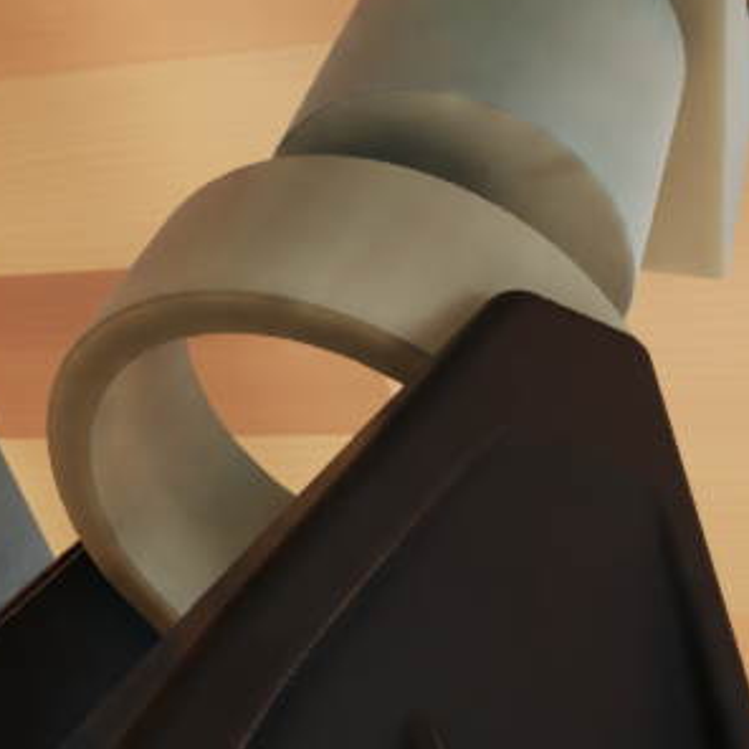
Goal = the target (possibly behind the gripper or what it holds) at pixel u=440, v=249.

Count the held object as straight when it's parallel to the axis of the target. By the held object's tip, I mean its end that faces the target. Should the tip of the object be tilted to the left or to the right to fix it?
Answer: The tip should be tilted to the left.
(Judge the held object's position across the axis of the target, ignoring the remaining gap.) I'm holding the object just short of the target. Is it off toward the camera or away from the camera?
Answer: It's off away from the camera.
